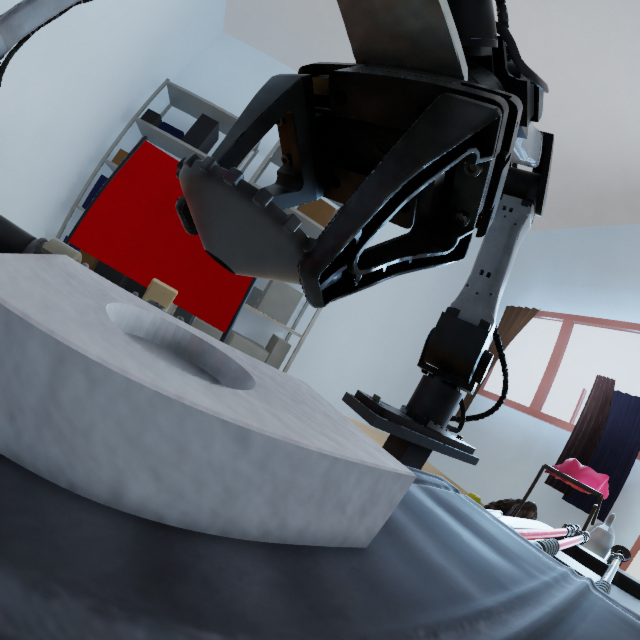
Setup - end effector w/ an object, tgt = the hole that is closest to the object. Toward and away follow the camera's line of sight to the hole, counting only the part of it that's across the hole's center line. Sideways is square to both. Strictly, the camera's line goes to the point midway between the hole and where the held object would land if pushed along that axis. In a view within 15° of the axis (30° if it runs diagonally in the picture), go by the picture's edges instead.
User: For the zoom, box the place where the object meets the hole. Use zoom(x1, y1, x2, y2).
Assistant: zoom(70, 200, 330, 460)
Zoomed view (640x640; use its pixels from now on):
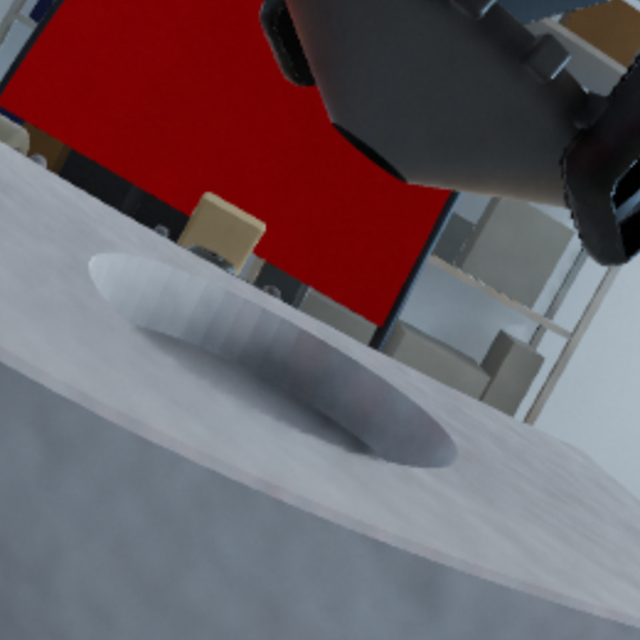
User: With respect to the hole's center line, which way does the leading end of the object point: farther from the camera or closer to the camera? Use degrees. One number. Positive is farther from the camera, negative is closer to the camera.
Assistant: -3
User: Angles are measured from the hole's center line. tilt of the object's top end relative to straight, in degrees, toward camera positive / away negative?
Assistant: -3°
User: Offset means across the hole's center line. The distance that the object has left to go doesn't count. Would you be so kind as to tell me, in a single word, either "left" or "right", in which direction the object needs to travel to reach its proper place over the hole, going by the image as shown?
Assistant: right
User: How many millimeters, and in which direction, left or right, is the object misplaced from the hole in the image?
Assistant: 1.6 mm, left
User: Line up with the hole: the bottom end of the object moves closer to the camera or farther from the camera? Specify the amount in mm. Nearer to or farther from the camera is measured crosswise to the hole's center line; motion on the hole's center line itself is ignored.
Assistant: 1.1 mm closer
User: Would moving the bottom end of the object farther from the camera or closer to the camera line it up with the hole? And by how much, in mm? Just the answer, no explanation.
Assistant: 1.1 mm closer
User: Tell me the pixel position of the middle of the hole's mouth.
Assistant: (276, 354)
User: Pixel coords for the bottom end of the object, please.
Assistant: (369, 153)
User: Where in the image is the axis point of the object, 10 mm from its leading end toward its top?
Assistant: (424, 85)
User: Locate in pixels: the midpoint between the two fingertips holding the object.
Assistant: (400, 120)
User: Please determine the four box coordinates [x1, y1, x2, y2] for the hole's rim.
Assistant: [89, 252, 457, 468]
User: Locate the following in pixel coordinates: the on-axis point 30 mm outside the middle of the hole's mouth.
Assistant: (406, 119)
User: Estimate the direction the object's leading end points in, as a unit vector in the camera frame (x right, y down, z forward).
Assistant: [-0.58, 0.80, -0.15]
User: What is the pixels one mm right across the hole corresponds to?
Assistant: 8.8
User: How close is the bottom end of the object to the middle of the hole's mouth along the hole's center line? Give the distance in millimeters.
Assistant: 24.7 mm
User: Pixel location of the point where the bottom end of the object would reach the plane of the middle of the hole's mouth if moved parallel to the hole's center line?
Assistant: (265, 345)
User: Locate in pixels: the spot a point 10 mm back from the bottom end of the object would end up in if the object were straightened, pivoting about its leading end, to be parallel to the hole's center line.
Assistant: (415, 77)
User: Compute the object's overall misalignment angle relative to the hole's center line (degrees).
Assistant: 8
